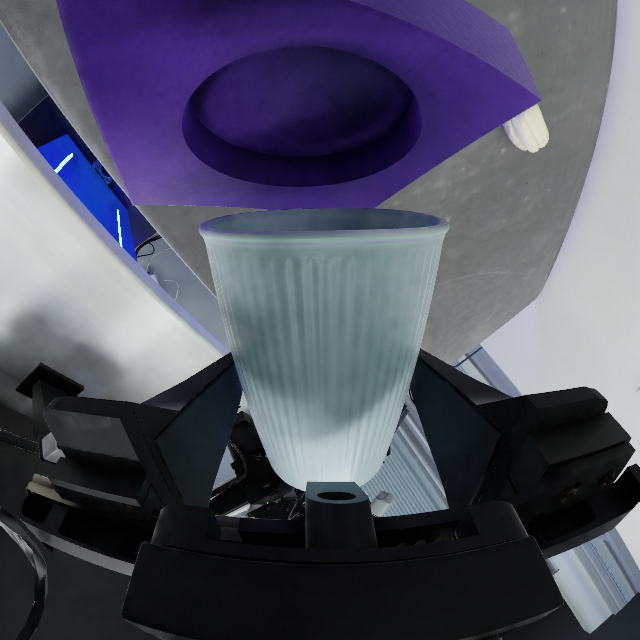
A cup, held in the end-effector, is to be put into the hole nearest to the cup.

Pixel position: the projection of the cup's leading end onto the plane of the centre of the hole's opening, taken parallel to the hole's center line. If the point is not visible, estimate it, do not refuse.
(320, 134)
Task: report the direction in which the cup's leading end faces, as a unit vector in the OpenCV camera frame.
[-0.02, -0.92, -0.39]
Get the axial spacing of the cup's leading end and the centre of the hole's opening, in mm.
33.1
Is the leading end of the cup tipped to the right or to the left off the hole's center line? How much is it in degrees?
1° left
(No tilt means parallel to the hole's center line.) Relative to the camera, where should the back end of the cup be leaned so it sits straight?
Toward the camera
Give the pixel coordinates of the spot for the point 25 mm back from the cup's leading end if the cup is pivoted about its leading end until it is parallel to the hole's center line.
(324, 286)
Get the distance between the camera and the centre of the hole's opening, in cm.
12.9 cm
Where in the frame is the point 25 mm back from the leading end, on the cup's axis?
(323, 284)
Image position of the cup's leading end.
(322, 213)
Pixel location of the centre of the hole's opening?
(300, 136)
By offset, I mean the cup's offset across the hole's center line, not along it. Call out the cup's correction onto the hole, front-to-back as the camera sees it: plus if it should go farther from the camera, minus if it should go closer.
+1.1 mm
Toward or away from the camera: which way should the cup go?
Away from the camera
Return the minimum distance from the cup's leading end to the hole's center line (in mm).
7.4
